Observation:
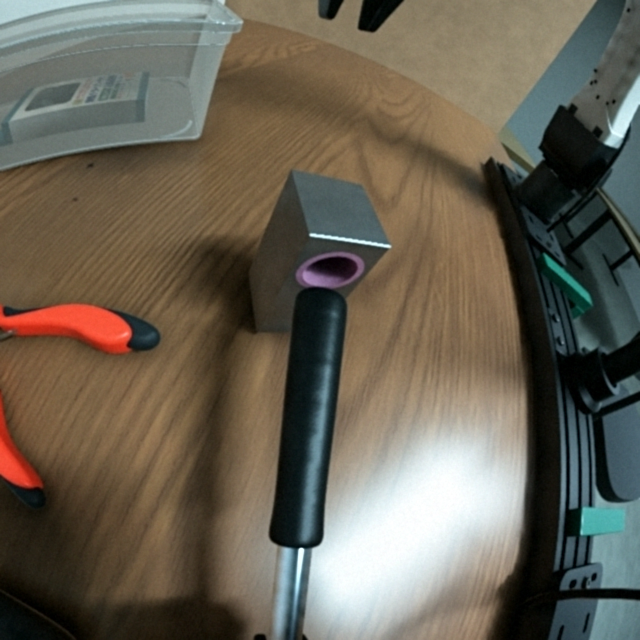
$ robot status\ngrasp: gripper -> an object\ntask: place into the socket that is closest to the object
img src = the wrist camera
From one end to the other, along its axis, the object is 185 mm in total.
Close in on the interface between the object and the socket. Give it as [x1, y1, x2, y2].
[150, 230, 470, 550]
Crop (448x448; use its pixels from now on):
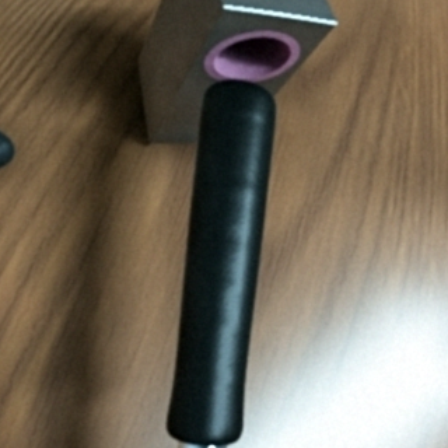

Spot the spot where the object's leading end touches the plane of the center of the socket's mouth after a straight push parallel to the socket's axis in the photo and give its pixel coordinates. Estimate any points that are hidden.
(234, 65)

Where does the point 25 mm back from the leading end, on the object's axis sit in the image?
(230, 182)

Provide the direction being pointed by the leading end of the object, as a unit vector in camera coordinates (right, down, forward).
[0.10, -0.89, 0.44]

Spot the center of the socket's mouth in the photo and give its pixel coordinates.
(253, 59)

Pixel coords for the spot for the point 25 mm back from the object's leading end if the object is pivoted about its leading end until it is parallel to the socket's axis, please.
(265, 180)

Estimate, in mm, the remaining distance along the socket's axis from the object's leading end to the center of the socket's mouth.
7.7 mm

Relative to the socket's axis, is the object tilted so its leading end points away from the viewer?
yes

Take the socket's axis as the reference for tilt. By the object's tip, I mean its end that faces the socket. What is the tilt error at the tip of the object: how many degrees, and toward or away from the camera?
3° away from the camera

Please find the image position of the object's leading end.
(241, 90)
